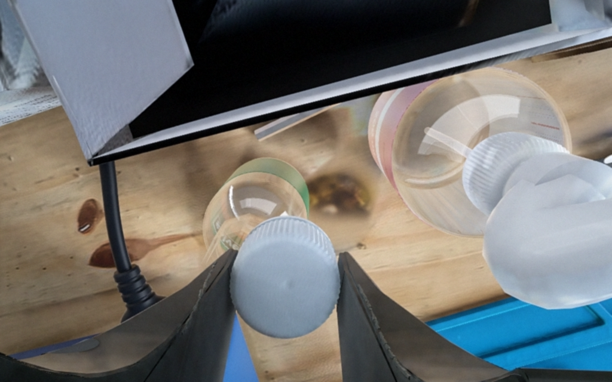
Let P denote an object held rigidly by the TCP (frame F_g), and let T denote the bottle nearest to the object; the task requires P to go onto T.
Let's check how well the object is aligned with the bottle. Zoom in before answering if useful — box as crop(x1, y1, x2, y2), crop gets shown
crop(160, 80, 440, 360)
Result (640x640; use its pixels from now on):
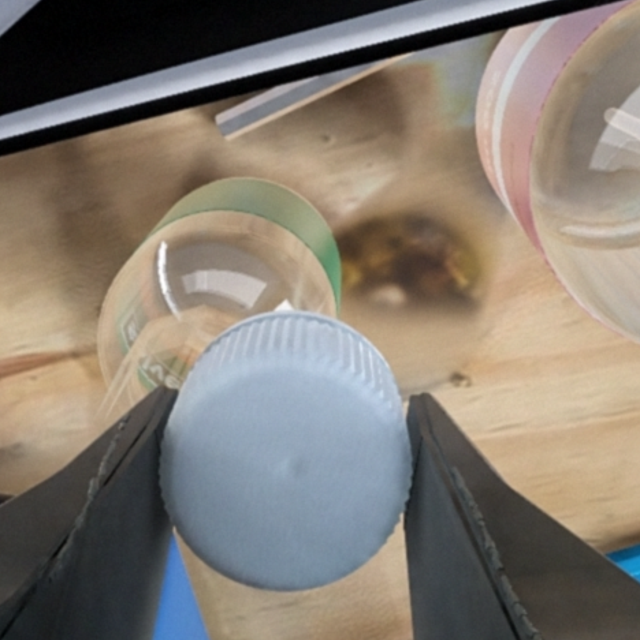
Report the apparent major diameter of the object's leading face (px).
223
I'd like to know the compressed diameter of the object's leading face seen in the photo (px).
212
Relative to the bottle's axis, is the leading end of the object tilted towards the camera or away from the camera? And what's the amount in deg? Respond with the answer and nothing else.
5° away
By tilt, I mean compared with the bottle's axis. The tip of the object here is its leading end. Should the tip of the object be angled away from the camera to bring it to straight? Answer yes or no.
no
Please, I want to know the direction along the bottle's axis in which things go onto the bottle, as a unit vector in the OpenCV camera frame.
[0.01, -0.24, 0.97]
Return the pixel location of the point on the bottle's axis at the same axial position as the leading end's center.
(174, 447)
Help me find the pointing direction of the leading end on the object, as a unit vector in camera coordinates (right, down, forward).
[-0.01, -0.16, 0.99]
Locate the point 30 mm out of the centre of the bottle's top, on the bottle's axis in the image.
(143, 526)
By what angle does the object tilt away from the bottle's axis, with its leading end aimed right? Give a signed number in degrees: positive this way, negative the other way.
0
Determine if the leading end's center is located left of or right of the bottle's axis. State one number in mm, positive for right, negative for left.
+15.1
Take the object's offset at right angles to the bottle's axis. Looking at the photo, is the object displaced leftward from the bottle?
No
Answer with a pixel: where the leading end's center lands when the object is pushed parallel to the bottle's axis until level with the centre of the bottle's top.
(293, 400)
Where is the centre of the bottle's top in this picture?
(181, 428)
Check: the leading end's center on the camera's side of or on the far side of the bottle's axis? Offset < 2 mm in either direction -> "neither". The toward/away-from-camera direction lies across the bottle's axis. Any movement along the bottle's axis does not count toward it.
Camera's side
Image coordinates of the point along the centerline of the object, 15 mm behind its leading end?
(287, 454)
